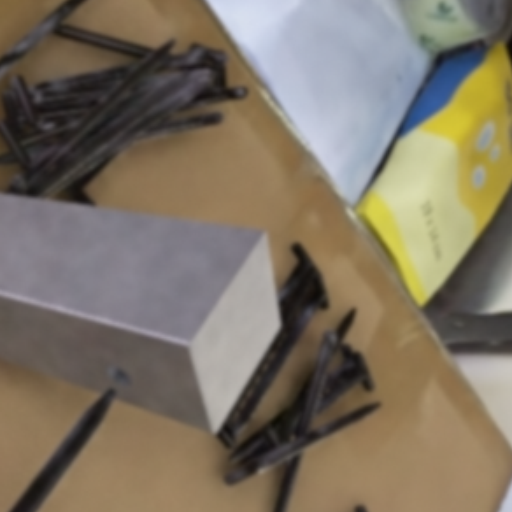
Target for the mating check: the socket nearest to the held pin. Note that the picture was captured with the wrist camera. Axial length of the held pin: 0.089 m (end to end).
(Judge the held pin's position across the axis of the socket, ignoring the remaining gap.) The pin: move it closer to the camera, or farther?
Farther
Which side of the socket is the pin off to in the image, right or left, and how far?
Right, 0.9 mm
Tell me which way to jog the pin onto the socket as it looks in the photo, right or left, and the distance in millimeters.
Left, 0.9 millimeters
